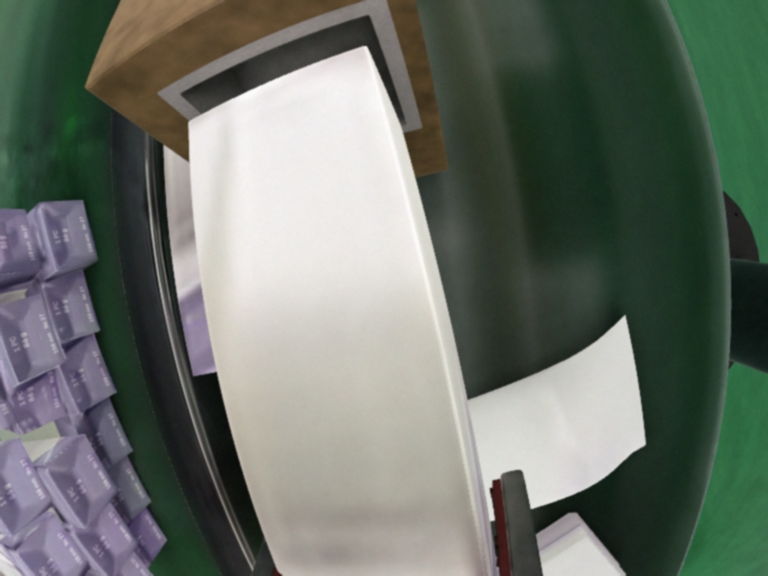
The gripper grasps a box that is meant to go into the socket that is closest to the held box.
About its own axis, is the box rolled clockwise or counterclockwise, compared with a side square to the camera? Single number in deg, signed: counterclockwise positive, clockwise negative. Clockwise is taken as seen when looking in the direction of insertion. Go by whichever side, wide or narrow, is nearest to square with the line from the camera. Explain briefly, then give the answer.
Across its leading end, its midline runs from (232, 150) to (387, 93)
Square to the camera, that would run from (221, 139) to (388, 107)
So it's rolled about 19° counterclockwise
Answer: 19
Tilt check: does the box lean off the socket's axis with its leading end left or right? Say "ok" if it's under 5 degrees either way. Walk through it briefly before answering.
Leading end at (304, 120)
50 mm back along its center line: (337, 292)
If it were straight, that would be at (324, 289)
The difference has a component of 12.5 px right
At about 4.12 px/mm, that's 12.5 / 4.12 = 3.0 mm
Its tail end leans asin(3.0 / 50) = 3° that way, so its leading end points left
Answer: ok
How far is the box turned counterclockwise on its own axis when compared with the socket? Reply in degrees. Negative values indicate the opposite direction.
1
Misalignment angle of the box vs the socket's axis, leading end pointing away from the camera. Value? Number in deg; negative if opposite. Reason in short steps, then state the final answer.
Leading end at (304, 120)
50 mm back along its center line: (337, 292)
If it were straight, that would be at (324, 289)
The difference has a component of 6.2 px away from the camera
At about 1.0 px/mm, that's 6.2 / 1.0 = 6.2 mm
Its tail end leans asin(6.2 / 50) = 7° that way, so its leading end points toward the camera
Answer: -7
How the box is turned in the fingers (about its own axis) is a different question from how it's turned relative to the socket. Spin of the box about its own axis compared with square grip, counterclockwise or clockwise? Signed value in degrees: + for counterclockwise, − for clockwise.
-2
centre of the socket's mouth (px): (303, 105)
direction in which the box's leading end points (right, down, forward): [-0.22, -0.97, 0.10]
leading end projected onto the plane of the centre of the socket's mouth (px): (303, 105)
